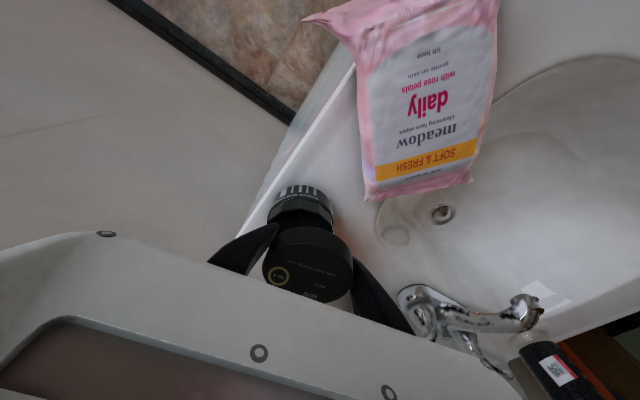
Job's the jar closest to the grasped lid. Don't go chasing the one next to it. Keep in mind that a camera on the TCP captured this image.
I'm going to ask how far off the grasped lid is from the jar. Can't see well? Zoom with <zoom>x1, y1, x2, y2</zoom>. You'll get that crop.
<zoom>250, 130, 420, 300</zoom>
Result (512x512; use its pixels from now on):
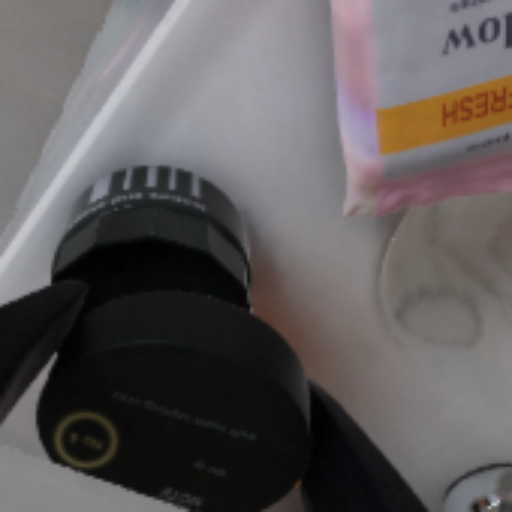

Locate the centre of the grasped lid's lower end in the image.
(181, 388)

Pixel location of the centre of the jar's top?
(148, 322)

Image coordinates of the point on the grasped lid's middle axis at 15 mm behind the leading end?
(173, 430)

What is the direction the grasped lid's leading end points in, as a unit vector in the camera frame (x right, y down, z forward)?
[0.10, -0.52, 0.85]

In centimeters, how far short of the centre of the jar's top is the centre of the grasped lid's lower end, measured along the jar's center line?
2.15 cm

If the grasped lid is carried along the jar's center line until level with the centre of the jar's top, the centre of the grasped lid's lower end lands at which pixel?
(182, 336)

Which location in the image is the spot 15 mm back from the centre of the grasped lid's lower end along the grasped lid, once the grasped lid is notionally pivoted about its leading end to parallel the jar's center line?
(179, 431)

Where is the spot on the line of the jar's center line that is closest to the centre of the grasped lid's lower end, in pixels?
(142, 374)

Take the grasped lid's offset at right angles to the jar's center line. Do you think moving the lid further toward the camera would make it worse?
No

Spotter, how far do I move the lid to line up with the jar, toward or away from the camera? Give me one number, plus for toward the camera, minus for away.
+4.9 mm

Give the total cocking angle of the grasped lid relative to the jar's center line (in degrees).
7°
